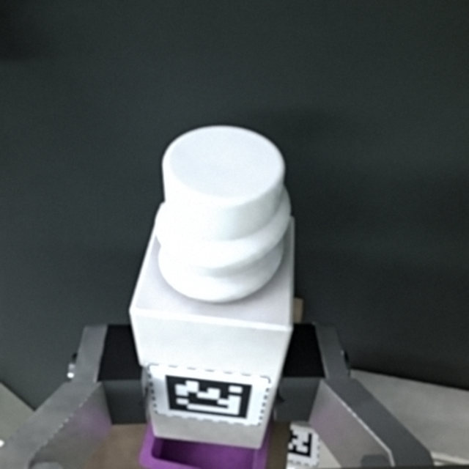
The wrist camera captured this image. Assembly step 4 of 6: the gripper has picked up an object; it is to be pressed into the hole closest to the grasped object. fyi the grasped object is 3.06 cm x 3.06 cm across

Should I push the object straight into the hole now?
Not yet. Twist the object 5° clockwise, as seen from its rear end. Then guide it straight in.
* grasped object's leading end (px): (213, 391)
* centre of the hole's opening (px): (212, 415)
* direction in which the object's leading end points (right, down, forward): [-0.05, 0.68, 0.73]
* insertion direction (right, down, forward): [-0.06, 0.66, 0.75]
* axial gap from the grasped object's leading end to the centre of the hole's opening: 19.2 mm
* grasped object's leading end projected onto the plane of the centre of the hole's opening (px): (212, 415)
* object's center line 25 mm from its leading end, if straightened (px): (216, 352)
